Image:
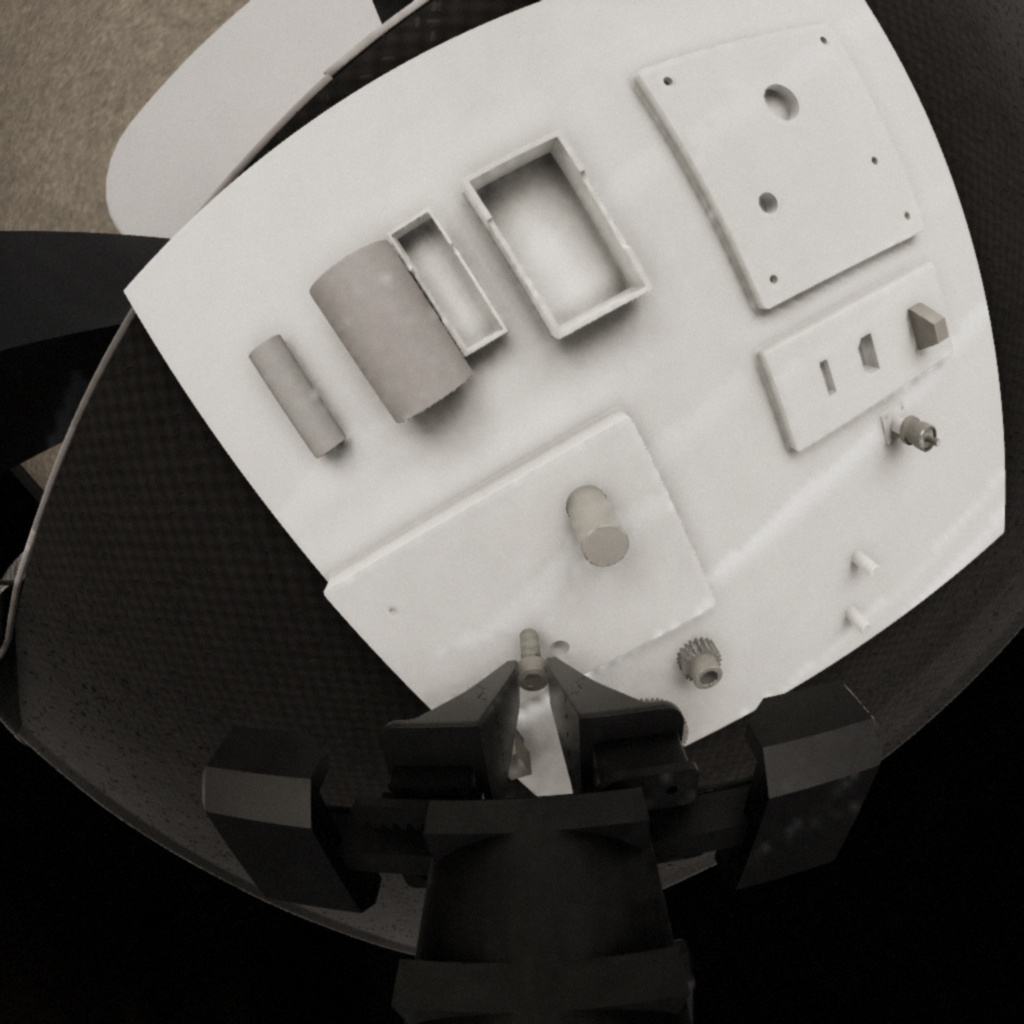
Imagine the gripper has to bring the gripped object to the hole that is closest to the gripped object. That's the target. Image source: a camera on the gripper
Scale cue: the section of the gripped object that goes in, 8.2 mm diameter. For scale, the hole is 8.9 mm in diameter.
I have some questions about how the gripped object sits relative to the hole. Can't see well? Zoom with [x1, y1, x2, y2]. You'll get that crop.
[440, 570, 570, 700]
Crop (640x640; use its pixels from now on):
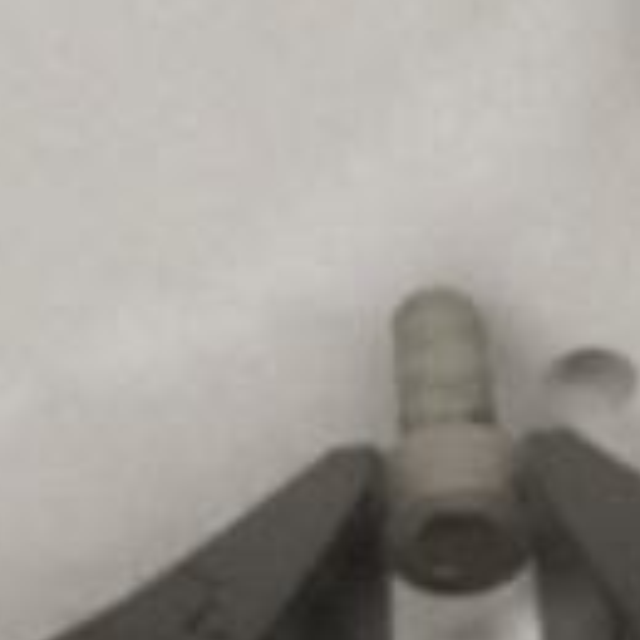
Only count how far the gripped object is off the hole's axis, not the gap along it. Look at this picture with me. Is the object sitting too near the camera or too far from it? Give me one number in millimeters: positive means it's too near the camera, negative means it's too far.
+16.5 mm
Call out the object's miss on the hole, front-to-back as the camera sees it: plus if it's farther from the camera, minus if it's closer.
-16.5 mm
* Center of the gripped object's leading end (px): (437, 322)
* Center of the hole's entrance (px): (589, 386)
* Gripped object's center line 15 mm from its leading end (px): (448, 433)
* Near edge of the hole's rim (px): (584, 350)
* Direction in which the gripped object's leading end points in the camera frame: [-0.04, -0.42, 0.91]
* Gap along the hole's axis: 7.2 mm
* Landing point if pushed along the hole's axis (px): (431, 273)
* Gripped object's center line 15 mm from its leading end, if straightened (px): (451, 431)
